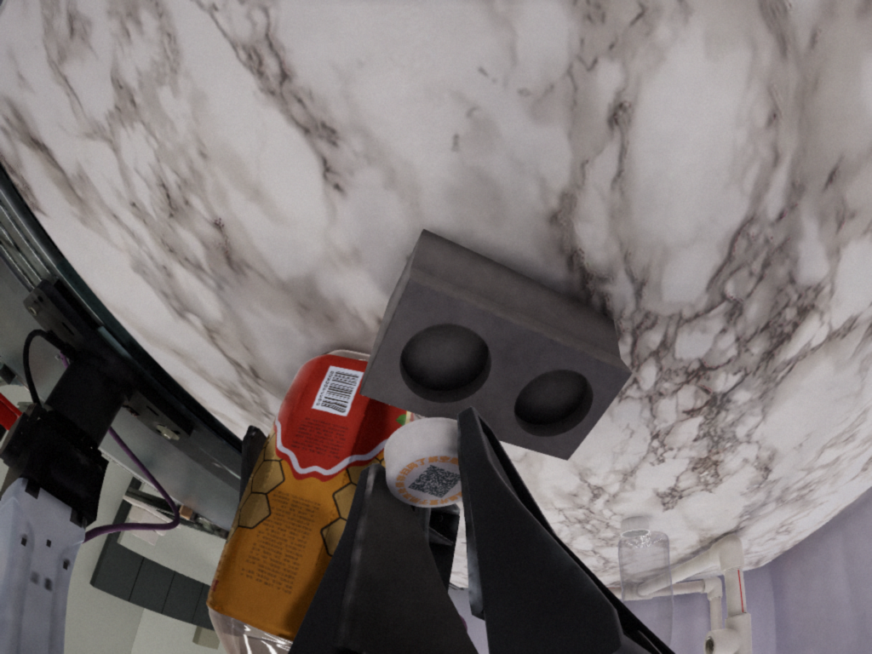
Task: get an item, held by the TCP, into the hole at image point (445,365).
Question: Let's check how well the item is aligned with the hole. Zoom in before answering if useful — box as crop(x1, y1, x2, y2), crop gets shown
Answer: crop(290, 240, 530, 480)
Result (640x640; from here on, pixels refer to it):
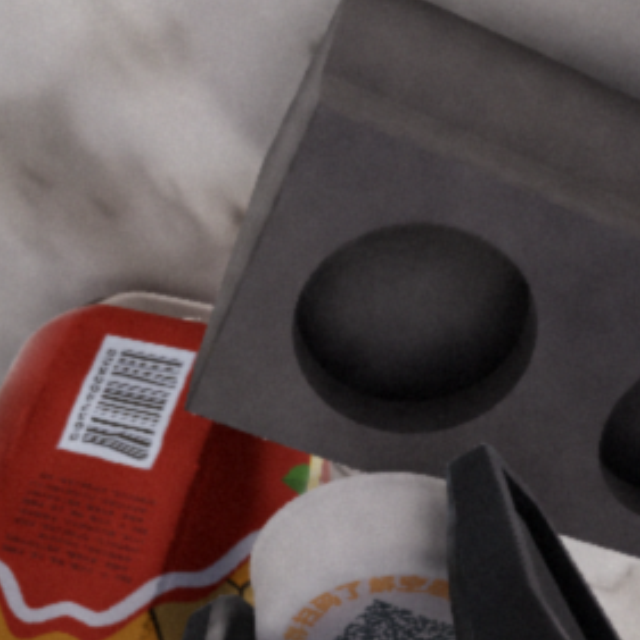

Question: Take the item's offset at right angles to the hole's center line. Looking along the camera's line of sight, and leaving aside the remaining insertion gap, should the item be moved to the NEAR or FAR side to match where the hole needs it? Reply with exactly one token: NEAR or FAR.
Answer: NEAR

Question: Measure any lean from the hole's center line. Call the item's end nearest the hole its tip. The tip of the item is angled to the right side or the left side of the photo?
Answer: It is angled to the left side.

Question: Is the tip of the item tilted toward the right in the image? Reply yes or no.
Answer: no

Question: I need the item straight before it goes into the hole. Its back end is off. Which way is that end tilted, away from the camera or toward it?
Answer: Away from the camera.

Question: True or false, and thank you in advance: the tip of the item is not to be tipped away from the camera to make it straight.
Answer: False
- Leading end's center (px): [379, 562]
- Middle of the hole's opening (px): [415, 334]
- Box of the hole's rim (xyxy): [293, 223, 537, 433]
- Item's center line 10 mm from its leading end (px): [387, 627]
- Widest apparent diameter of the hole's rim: 245 px
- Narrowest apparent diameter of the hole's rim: 209 px
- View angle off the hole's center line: 30.9°
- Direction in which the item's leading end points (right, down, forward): [-0.10, -0.51, 0.85]
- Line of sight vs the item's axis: 48.4°

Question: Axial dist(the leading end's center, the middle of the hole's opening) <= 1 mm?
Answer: No
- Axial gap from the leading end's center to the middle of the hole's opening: 23.0 mm
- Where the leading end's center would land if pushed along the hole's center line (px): [375, 449]
